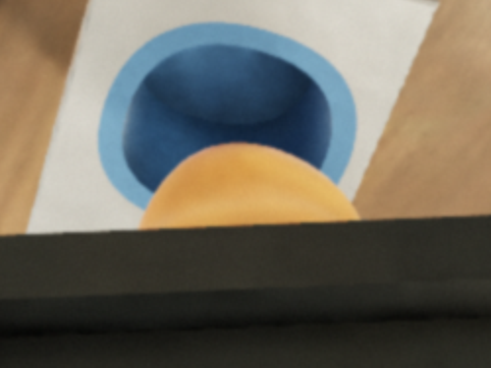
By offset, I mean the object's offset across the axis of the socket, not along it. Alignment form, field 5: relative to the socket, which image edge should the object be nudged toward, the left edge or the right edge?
Left edge

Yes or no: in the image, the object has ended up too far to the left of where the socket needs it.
No

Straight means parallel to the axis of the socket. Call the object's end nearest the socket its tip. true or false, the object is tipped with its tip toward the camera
false
